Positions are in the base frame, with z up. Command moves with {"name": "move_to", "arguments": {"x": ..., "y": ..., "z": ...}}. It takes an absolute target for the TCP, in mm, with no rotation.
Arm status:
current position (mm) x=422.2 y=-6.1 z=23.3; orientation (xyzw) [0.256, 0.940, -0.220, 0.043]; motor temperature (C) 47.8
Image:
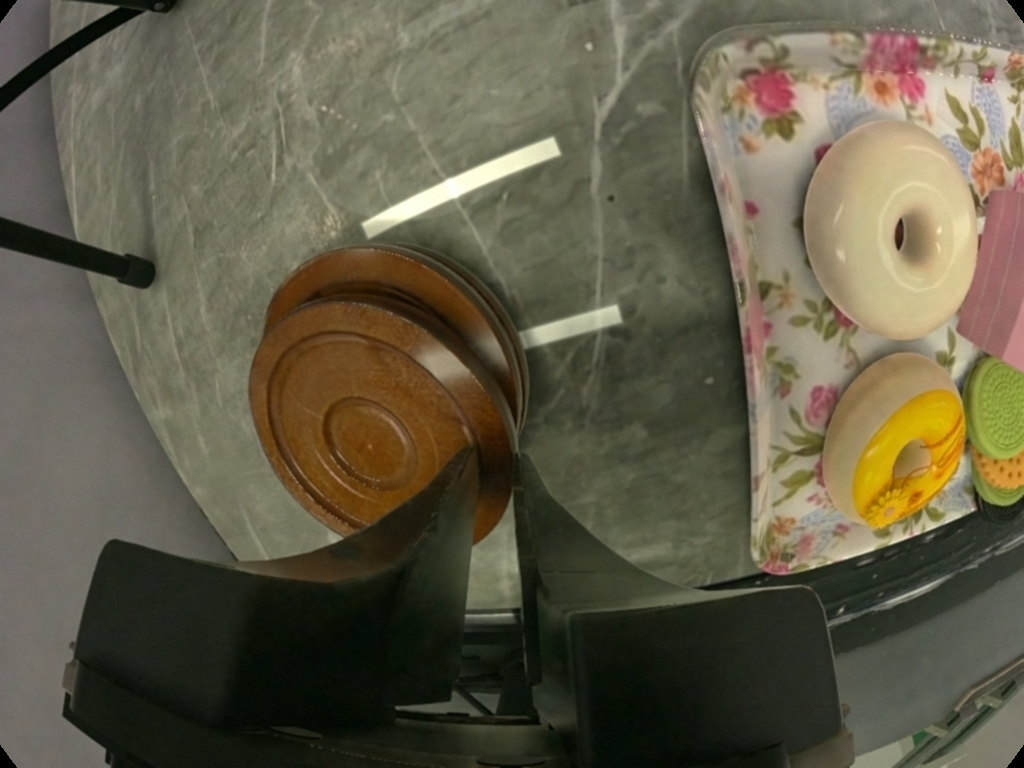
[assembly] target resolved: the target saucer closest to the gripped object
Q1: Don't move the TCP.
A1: {"name": "move_to", "arguments": {"x": 422.2, "y": -6.1, "z": 23.3}}
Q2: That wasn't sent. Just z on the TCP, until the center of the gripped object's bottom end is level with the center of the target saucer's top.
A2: {"name": "move_to", "arguments": {"x": 422.2, "y": -6.1, "z": 20.9}}
